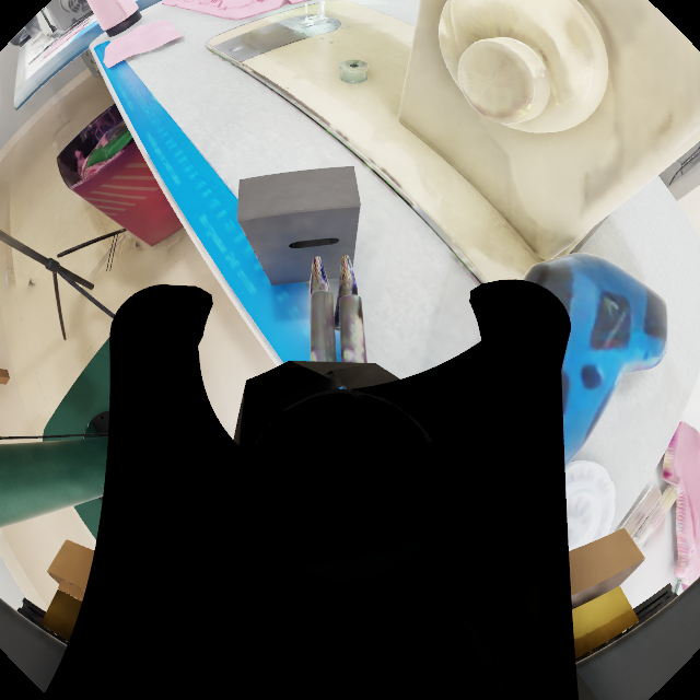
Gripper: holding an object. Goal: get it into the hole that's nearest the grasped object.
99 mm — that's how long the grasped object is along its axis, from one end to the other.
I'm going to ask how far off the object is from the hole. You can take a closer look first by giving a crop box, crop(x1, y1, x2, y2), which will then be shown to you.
crop(230, 180, 450, 400)
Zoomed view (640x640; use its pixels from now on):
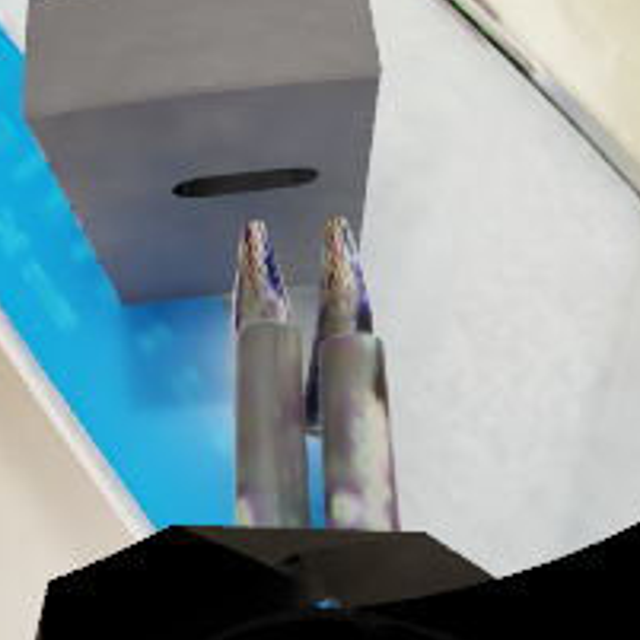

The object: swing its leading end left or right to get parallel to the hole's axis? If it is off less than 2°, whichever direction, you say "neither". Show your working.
Leading end at (295, 220)
30 mm back along its center line: (304, 447)
If it were straight, that would be at (322, 460)
The difference has a component of 17.4 px left
At about 9.11 px/mm, that's 17.4 / 9.11 = 1.9 mm
Its back end leans asin(1.9 / 30) = 4° that way, so its leading end points right
=> Left

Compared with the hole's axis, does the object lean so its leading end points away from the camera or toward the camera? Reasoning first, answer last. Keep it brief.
If it were straight, the object would be seen about 63° from end-on
It's seen about 53° from end-on
Its back end leans 63 - 53 = 10° toward the camera, so its leading end points away from the camera
=> Away

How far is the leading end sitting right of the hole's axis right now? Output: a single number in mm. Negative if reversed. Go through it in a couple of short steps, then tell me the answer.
Leading end at (295, 220), hole at (245, 182)
Gap along the axis ≈ 6.0 mm
Pushed straight in, it lands at (290, 177)
Its miss has a component of 45.6 px right
Scale that way ≈ 8.08 px/mm
Offset = 45.6 / 8.08 = 5.6 mm
=> 5.6
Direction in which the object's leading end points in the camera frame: [-0.06, -0.94, 0.33]
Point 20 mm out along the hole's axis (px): (259, 331)
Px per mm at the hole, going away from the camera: 3.9
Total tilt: 11°
